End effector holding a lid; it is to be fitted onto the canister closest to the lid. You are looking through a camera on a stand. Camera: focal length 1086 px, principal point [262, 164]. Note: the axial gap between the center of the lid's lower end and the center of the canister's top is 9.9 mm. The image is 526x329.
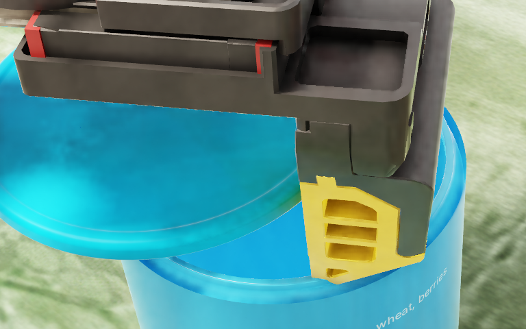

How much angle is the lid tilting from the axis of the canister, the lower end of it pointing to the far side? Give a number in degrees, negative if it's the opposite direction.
0
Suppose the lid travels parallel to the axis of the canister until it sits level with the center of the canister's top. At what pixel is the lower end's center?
[165, 142]
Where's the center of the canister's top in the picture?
[281, 152]
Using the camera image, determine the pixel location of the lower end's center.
[159, 115]
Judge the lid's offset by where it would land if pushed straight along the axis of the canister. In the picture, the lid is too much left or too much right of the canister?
Too much left
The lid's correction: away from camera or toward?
Toward the camera.
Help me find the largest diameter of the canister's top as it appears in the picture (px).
342
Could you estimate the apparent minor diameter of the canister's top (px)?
237
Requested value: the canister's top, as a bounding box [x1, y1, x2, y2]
[113, 46, 454, 284]
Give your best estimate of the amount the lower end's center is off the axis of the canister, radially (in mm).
32
